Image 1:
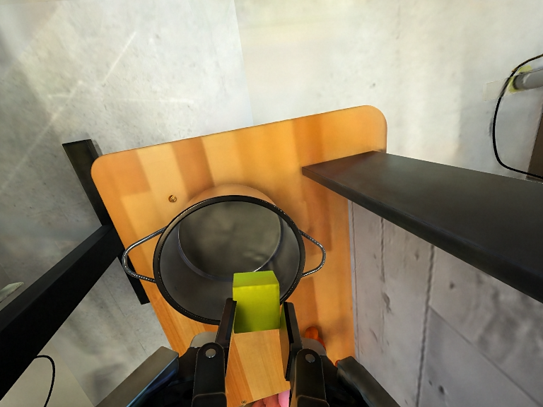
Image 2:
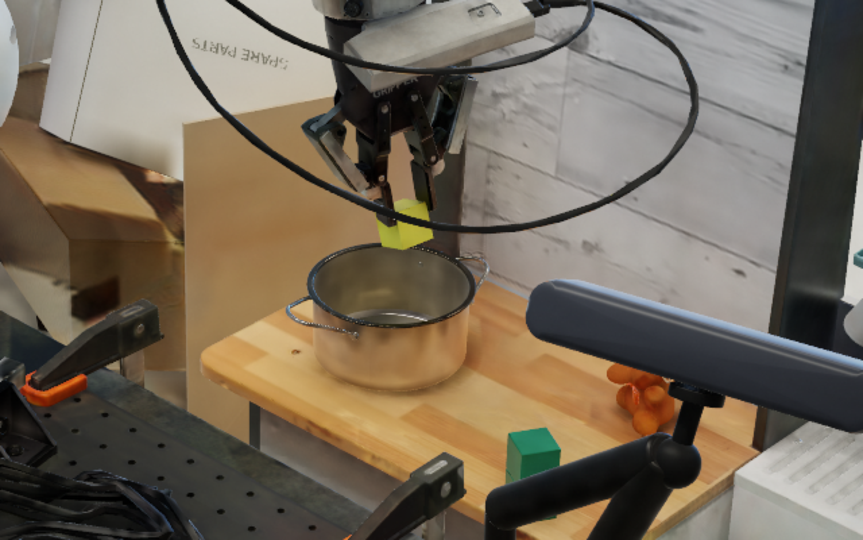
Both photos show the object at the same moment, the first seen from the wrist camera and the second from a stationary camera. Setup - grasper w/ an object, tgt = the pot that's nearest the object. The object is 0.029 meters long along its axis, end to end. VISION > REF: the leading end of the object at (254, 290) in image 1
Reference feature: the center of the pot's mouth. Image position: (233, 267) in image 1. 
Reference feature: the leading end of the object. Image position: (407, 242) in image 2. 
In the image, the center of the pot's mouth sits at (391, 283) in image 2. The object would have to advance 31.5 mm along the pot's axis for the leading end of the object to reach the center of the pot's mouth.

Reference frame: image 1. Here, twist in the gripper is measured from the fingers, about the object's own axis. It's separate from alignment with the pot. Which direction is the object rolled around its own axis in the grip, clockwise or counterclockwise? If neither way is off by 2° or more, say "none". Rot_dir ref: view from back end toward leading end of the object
Counterclockwise
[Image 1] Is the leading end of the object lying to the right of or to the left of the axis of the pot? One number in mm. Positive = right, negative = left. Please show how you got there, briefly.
Leading end at (254, 290), pot at (233, 267)
Gap along the axis ≈ 31.5 mm
Pushed straight in, it lands at (249, 266)
Its miss has a component of 15.9 px right
Scale that way ≈ 1.17 px/mm
Offset = 15.9 / 1.17 = 13.6 mm
Final answer: +13.6
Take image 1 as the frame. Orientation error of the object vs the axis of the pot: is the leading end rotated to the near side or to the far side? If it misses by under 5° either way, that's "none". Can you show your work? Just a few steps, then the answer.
Leading end at (254, 290)
20 mm back along its center line: (255, 302)
If it were straight, that would be at (257, 311)
The difference has a component of 7.8 px to the near side
At about 1.19 px/mm, that's 7.8 / 1.19 = 6.6 mm
Its back end leans asin(6.6 / 20) = 19° that way, so its leading end points to the far side
Final answer: Far side
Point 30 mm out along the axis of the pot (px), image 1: (235, 290)
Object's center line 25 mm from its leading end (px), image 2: (400, 211)
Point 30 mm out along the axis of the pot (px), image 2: (392, 248)
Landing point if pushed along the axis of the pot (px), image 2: (406, 278)
